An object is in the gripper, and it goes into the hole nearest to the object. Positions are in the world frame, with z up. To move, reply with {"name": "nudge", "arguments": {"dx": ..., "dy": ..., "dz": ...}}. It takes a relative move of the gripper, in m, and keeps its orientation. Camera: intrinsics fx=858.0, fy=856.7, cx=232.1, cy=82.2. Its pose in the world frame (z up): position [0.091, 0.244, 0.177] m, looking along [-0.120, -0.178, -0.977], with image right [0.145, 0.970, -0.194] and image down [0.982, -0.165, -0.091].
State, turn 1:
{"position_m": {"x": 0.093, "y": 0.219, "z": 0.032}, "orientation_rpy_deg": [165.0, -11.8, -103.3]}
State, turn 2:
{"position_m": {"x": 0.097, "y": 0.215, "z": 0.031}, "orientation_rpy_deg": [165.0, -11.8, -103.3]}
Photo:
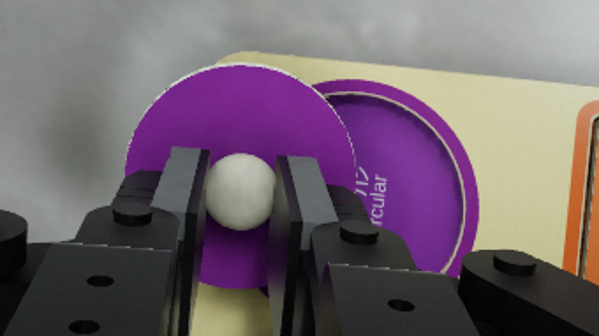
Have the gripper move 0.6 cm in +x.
{"name": "nudge", "arguments": {"dx": 0.006, "dy": 0.000, "dz": 0.000}}
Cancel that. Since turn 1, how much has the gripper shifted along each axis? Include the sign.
{"x": 0.004, "y": -0.004, "z": -0.001}
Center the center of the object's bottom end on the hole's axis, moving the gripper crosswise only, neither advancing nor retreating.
{"name": "nudge", "arguments": {"dx": 0.009, "dy": 0.018, "dz": 0.000}}
